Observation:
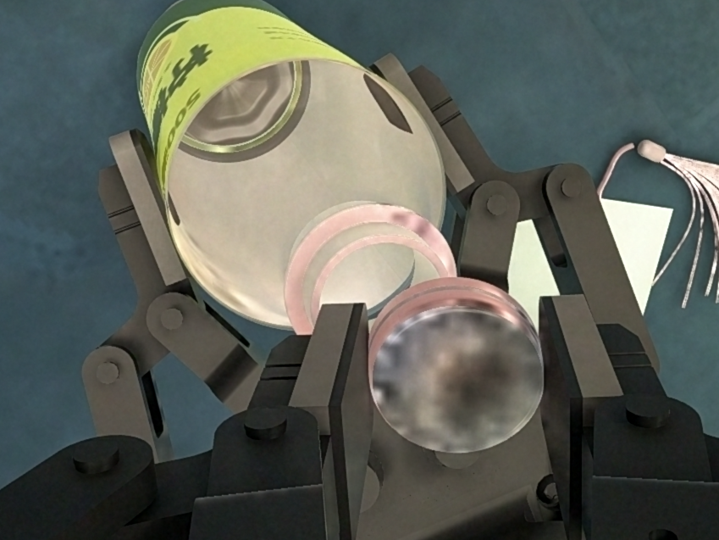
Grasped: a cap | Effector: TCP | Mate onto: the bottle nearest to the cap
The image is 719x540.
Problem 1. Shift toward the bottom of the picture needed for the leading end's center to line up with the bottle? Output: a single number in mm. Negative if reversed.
-5.2
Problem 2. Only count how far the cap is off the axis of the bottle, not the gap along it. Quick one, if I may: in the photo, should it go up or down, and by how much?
Up, 5.2 mm
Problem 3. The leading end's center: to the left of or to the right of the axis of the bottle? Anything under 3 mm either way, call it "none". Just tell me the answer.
Right
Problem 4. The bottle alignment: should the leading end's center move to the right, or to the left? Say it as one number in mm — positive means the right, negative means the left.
-9.1
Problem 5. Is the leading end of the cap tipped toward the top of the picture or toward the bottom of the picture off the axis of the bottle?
Up
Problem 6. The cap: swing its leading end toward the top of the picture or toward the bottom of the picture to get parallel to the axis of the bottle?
Down
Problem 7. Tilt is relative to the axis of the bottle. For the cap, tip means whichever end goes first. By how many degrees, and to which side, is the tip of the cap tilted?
15° to the right
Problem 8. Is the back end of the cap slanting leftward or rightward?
It slants leftward.
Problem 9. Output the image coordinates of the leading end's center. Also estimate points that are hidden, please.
[453, 355]
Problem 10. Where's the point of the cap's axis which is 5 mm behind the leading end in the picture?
[453, 370]
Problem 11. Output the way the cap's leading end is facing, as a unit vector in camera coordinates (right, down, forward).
[0.02, -0.40, 0.92]
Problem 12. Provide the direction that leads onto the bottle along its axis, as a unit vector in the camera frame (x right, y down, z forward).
[-0.24, -0.31, 0.92]
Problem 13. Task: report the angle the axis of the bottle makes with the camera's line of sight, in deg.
25
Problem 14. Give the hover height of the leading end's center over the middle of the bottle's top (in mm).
12.1
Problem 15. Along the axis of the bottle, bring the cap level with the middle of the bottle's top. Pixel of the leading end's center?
[434, 326]
